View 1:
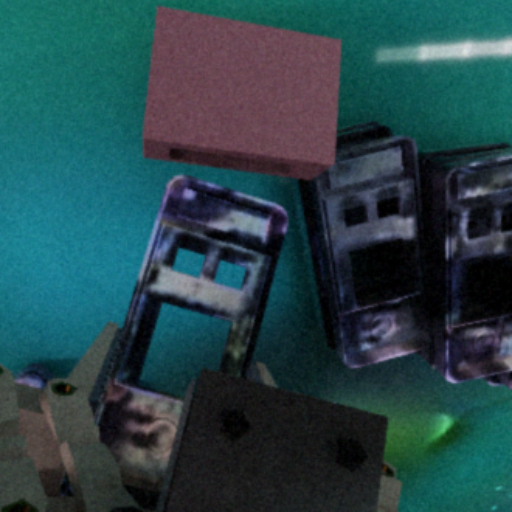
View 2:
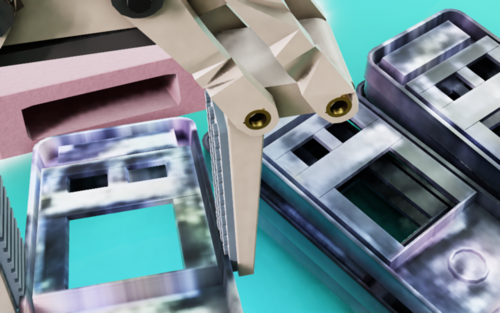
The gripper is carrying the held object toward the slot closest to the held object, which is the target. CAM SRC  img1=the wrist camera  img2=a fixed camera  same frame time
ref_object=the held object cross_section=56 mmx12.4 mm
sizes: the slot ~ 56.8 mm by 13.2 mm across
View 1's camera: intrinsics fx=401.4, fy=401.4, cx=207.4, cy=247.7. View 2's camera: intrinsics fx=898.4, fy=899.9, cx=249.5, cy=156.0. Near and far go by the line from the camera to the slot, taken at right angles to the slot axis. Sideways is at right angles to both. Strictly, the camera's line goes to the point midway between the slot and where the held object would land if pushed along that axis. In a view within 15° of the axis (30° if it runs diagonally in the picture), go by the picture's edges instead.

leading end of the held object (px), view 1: [229, 192]
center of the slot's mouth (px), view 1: [234, 161]
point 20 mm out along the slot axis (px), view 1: [230, 207]
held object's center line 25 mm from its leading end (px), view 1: [214, 245]
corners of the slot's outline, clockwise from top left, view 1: [170, 147], [303, 165], [292, 174], [168, 158]
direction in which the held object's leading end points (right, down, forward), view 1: [0.27, -0.95, 0.12]
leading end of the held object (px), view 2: [116, 141]
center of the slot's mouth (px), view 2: [103, 106]
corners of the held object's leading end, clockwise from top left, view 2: [43, 137], [183, 115], [188, 144], [49, 166]
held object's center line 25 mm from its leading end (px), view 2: [119, 176]
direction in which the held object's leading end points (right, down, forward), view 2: [-0.17, -0.48, 0.86]
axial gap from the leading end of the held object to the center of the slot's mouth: 11.4 mm
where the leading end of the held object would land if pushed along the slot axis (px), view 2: [109, 128]
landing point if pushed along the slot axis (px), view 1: [232, 168]
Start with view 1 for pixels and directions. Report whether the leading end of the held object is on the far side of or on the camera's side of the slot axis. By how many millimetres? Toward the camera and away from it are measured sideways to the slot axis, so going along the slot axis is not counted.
9.0 mm to the far side
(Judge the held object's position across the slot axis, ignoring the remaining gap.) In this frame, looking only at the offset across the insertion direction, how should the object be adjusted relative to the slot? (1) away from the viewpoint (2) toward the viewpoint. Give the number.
2
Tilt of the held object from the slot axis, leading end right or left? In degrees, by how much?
10.7° right
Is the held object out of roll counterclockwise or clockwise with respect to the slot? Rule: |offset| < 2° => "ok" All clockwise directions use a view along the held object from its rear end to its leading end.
ok
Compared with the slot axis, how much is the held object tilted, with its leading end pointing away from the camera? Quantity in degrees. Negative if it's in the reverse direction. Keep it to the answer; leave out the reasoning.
1.0
